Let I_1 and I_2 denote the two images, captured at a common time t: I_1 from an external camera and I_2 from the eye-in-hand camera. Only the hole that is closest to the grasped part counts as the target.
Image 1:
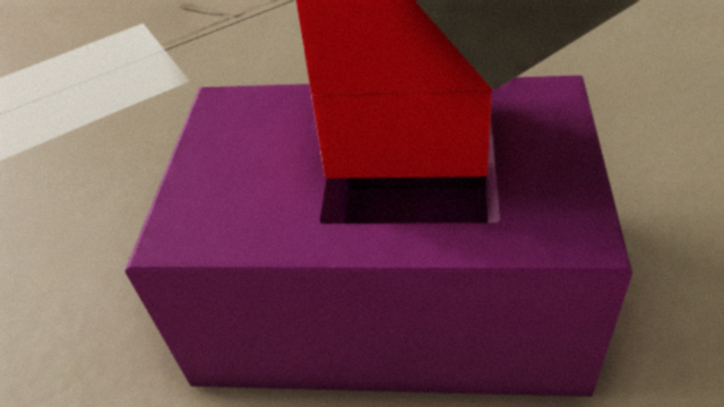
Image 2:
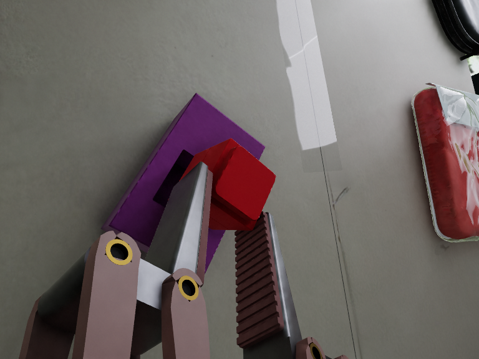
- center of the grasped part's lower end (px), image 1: [408, 130]
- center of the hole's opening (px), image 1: [410, 161]
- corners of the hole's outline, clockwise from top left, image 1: [337, 111], [490, 107], [500, 222], [319, 223]
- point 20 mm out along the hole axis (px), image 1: [406, 84]
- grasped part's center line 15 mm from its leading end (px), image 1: [404, 67]
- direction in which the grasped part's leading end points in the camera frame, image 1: [0.09, 0.75, 0.66]
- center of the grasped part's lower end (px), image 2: [204, 192]
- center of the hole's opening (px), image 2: [194, 189]
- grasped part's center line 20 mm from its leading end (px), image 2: [221, 188]
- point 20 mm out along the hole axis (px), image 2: [207, 184]
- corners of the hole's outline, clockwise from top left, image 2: [183, 148], [230, 181], [205, 231], [152, 199]
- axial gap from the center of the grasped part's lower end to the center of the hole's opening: 5 mm
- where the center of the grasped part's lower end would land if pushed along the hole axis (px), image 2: [200, 193]
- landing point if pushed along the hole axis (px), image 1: [408, 147]
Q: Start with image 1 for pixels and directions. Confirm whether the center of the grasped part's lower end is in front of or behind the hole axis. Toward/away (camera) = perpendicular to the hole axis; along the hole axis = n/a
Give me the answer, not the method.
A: behind
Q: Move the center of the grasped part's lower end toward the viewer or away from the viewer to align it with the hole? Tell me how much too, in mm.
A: 5 mm toward
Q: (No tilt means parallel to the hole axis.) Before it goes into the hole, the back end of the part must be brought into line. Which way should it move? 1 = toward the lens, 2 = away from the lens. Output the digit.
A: 1
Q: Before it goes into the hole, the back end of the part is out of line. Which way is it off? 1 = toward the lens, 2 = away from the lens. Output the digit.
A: 2
